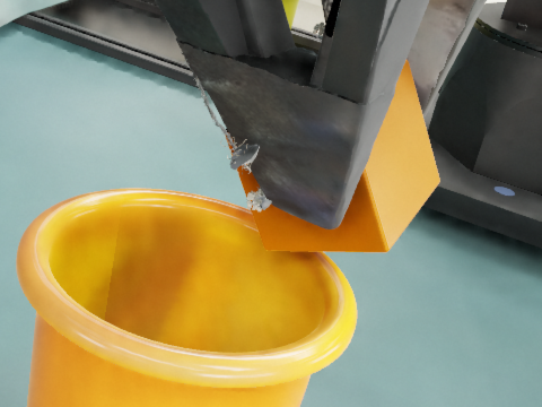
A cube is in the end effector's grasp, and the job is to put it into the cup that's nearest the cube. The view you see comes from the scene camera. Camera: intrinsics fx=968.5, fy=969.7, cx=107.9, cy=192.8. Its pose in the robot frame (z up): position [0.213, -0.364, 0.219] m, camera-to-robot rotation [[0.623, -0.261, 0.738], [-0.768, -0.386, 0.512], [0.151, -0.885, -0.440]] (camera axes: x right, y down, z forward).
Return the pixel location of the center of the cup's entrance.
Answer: [188, 261]
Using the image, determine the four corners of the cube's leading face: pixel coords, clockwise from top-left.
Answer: [322, 186], [442, 182], [388, 254], [263, 252]
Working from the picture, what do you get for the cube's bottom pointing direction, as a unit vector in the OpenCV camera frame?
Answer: [0.35, 0.87, 0.34]
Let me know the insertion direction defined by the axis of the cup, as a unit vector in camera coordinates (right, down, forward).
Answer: [-0.15, 0.88, 0.44]
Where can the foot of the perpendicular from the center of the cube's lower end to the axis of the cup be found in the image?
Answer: [196, 221]
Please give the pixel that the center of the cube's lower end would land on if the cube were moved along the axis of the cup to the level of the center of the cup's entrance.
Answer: [341, 255]
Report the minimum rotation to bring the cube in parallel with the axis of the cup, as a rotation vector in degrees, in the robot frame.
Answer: [26, 15, 0]
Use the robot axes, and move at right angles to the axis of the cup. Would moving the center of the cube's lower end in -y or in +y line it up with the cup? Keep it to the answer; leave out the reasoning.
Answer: +y
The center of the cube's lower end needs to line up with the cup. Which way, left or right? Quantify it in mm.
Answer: left, 26.0 mm
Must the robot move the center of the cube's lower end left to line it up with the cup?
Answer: yes
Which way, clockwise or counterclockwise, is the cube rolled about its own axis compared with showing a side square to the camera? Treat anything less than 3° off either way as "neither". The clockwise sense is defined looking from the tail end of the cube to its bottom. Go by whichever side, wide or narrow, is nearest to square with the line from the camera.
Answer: clockwise
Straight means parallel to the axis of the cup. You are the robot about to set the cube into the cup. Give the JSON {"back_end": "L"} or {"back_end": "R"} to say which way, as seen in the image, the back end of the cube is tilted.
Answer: {"back_end": "L"}
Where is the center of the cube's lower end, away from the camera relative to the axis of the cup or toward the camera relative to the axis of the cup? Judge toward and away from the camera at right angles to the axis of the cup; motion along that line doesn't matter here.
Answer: away
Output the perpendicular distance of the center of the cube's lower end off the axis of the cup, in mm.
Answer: 31.4 mm
